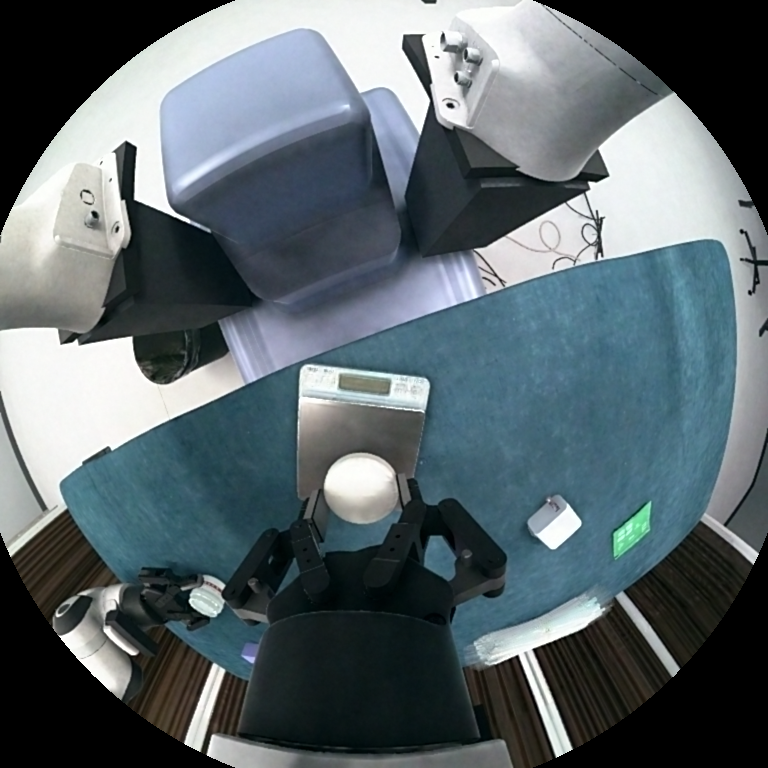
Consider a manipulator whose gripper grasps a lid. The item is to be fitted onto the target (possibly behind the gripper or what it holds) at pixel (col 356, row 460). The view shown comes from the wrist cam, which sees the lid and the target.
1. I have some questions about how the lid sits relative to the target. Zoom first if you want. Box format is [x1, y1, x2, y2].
[240, 300, 520, 580]
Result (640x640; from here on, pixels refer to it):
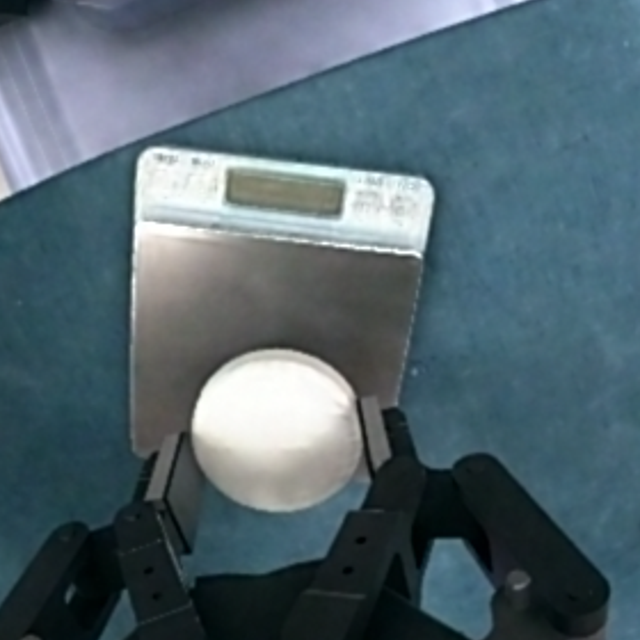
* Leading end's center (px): (278, 427)
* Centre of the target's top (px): (266, 366)
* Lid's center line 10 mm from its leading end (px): (276, 440)
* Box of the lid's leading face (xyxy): [196, 348, 362, 497]
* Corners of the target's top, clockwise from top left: (134, 219), (426, 253), (380, 483), (131, 456)
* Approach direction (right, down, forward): [-0.03, -0.23, 0.97]
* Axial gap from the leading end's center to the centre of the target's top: 29 mm
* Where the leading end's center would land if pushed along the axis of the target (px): (281, 383)
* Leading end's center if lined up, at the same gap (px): (261, 408)

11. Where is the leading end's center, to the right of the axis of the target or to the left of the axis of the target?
Right

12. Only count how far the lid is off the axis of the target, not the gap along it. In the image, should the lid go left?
Yes

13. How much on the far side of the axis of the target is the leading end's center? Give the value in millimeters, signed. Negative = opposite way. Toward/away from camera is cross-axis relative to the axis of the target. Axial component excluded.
7

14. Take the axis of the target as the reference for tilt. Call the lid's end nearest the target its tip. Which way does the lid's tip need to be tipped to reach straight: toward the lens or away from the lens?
Toward the lens, by 9°.

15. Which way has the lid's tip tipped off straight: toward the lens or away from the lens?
Away from the lens, by 9°.
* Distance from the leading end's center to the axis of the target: 9 mm
